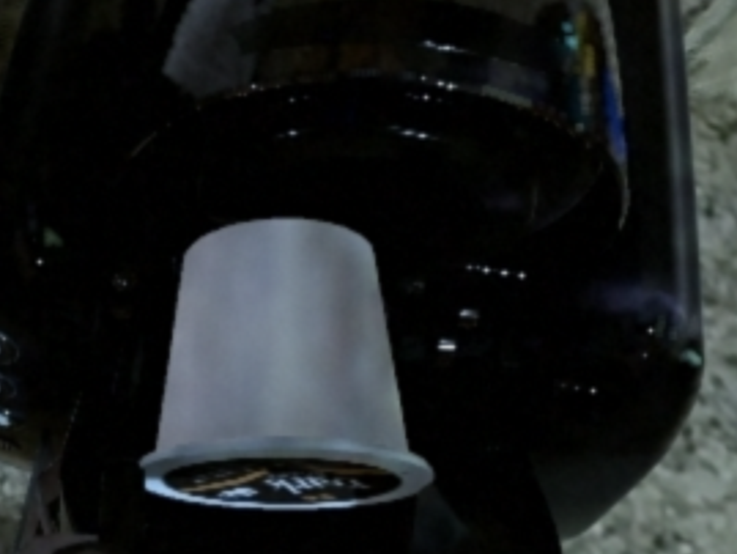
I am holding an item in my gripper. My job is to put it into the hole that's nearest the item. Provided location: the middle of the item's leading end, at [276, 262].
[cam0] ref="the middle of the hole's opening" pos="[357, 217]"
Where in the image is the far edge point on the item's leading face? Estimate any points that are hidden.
[276, 298]

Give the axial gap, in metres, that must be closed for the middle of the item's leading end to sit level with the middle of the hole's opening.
0.0126 m

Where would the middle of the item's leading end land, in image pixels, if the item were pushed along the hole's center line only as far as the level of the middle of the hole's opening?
[284, 203]

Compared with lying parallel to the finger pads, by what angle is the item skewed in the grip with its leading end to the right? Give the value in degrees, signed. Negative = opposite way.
0

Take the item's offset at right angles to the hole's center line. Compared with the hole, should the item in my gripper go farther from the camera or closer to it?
It should go farther from the camera.

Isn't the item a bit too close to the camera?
Yes
